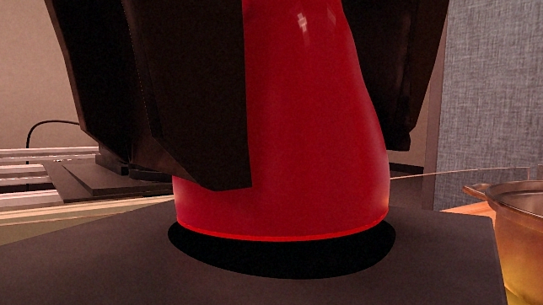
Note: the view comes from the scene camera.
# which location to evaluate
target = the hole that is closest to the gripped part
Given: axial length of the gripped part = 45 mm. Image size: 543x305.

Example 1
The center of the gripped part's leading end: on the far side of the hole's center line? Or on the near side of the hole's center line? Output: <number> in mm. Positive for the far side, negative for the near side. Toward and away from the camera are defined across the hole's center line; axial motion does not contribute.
+3.1
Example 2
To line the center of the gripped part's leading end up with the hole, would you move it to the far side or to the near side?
Near side
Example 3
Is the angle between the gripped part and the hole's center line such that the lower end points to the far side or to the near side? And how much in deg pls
3° to the near side
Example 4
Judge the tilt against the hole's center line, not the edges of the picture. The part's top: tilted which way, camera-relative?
Away from the camera.
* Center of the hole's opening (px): [284, 230]
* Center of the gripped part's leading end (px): [285, 211]
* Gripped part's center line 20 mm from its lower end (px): [280, 105]
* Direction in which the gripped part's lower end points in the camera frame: [0.04, 0.99, 0.11]
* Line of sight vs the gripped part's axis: 79°
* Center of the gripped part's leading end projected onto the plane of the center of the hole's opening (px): [285, 225]
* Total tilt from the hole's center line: 4°
